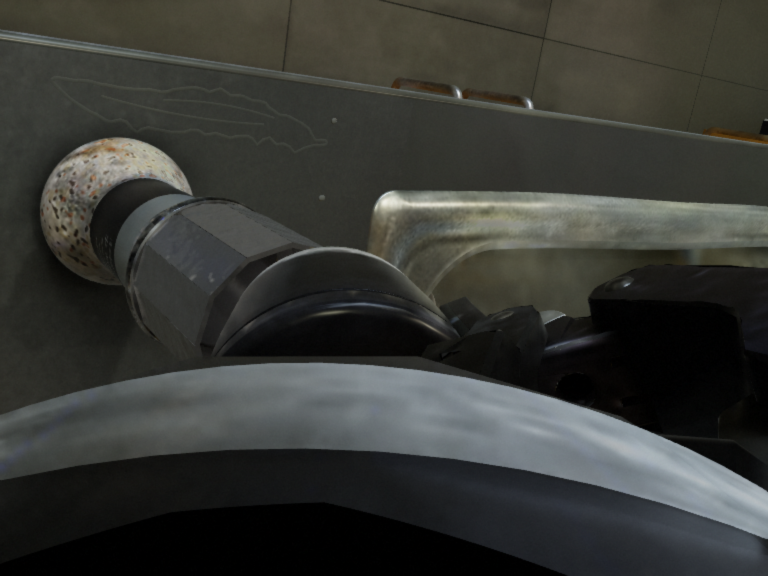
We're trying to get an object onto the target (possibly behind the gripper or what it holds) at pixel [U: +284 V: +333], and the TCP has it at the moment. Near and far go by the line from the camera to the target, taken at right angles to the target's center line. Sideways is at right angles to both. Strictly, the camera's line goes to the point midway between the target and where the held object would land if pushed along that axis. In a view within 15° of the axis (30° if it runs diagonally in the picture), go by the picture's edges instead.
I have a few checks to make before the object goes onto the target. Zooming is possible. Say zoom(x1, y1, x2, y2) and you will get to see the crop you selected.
zoom(40, 140, 440, 540)
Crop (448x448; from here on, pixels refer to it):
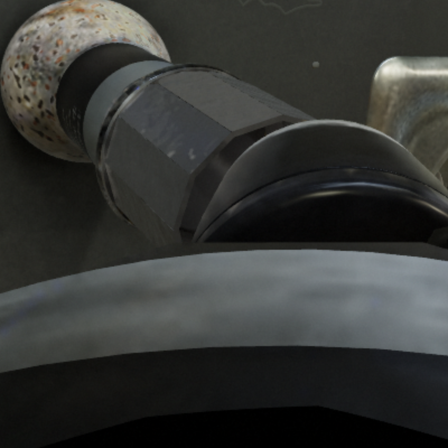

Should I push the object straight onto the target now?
No. Tilt the object's tail end 18 deg up in the image and 22 deg farther from the camera, pivoting on its leading end. Shift the object 5.0 mm down in the image and 1.3 mm closer to the camera. Then guide it straight on.

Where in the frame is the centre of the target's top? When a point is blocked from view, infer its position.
(274, 216)

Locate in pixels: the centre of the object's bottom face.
(325, 226)

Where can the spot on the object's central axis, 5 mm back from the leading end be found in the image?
(327, 235)

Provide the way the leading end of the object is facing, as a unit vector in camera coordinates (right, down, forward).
[-0.12, -0.33, 0.93]

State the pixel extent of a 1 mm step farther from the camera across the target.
3.4

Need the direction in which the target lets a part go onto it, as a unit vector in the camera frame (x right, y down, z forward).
[-0.57, -0.31, 0.76]

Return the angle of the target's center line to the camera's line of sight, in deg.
36 deg

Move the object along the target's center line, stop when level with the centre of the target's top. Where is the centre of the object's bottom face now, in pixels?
(290, 201)

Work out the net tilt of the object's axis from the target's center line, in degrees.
28 deg
